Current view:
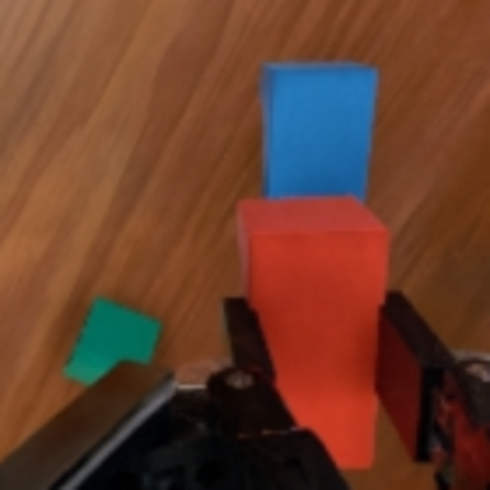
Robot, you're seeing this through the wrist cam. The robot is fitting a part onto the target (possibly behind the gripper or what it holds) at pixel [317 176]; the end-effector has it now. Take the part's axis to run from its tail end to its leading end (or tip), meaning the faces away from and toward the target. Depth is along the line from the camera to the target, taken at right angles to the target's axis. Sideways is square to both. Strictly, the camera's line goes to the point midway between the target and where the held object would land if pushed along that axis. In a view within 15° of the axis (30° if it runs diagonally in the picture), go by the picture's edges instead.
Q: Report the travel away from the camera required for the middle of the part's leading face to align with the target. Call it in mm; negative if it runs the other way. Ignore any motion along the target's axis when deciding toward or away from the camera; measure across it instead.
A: -19
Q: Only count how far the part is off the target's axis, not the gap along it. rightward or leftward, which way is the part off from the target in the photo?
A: leftward
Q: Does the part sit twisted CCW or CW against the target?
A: It sits twisted 2° CCW.
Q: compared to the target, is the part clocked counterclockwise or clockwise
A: counterclockwise
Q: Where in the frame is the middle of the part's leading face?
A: (293, 306)
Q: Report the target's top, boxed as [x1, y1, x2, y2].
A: [262, 67, 379, 274]
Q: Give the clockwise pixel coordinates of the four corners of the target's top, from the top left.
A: (272, 69), (379, 67), (359, 274), (262, 274)
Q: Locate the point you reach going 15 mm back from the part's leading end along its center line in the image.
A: (303, 331)
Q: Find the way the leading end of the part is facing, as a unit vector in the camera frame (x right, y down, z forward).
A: [0.06, -0.35, 0.93]
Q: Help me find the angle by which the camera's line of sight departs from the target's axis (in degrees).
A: 17
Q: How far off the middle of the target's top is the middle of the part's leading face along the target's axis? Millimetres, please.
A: Can't tell exactly from this far: roughly 19 to 41 mm. A closer look would help.
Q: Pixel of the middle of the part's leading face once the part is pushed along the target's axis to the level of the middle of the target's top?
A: (277, 267)
